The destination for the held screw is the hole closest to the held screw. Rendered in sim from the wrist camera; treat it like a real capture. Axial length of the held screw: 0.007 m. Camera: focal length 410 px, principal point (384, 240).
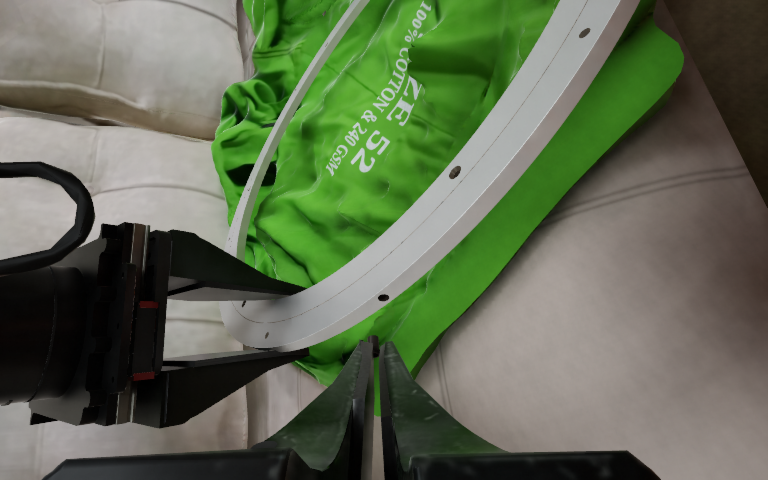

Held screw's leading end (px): (373, 338)
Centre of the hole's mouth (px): (383, 297)
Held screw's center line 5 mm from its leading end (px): (373, 350)
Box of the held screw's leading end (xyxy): [367, 335, 378, 341]
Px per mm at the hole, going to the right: 2.6
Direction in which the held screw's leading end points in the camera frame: [-0.07, -0.70, 0.71]

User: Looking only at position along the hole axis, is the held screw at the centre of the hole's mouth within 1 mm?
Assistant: No
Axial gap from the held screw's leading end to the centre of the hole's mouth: 13.8 mm
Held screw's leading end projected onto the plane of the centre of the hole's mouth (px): (371, 308)
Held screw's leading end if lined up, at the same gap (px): (386, 328)
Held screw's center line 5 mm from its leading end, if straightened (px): (373, 350)

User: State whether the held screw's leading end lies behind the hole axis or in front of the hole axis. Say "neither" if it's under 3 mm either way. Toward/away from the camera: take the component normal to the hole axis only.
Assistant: Behind

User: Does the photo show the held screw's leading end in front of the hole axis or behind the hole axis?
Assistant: Behind

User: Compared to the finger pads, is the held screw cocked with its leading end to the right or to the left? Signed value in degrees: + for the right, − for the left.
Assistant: -3

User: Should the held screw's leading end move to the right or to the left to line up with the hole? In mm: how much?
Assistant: Right, 5.2 mm

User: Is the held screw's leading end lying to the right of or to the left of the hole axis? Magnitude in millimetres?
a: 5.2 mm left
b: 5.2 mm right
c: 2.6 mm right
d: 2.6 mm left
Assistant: a
